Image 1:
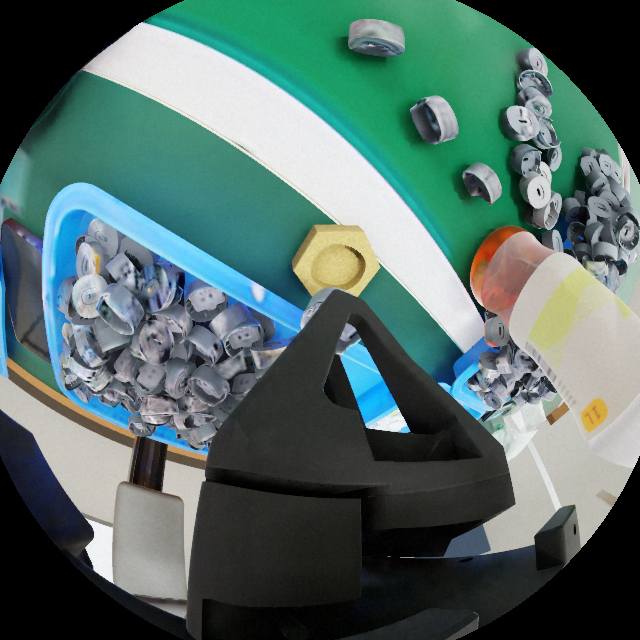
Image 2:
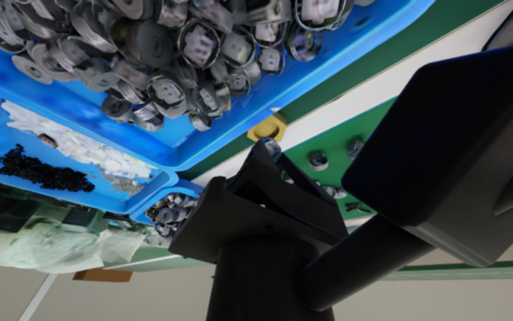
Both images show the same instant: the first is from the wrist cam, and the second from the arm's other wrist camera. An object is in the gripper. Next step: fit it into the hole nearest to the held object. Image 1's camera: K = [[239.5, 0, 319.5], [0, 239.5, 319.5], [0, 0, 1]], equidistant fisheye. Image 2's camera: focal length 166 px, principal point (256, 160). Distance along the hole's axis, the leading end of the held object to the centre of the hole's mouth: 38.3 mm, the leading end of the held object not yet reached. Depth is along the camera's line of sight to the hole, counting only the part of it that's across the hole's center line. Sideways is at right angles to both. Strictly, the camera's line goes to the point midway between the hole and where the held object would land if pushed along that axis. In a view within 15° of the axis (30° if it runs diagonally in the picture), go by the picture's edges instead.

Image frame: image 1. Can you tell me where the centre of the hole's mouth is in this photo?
(338, 268)
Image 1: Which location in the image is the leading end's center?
(337, 313)
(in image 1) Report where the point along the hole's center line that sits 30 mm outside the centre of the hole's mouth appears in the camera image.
(352, 297)
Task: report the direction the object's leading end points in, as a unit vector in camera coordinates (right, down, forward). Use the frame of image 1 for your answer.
[0.24, -0.54, 0.81]
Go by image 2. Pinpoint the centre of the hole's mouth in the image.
(266, 131)
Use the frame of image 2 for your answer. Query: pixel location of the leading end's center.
(266, 149)
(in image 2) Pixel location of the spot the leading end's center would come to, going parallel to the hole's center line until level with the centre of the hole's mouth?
(265, 125)
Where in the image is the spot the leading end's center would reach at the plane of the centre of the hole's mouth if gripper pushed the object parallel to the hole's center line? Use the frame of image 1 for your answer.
(323, 273)
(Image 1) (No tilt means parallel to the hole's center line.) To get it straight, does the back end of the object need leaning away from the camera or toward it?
Away from the camera
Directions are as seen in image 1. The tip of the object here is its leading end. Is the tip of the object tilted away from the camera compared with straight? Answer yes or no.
yes
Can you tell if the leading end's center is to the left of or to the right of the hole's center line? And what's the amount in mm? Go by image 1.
left, 9 mm
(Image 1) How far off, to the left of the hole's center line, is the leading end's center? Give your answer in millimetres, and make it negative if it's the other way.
9
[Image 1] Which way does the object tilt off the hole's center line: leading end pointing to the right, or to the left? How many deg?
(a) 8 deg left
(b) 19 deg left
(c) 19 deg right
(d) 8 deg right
c
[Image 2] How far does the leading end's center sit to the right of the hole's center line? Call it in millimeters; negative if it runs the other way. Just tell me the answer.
-1
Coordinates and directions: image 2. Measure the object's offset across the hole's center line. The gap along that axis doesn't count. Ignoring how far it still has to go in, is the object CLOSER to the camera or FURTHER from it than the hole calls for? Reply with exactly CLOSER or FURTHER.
CLOSER
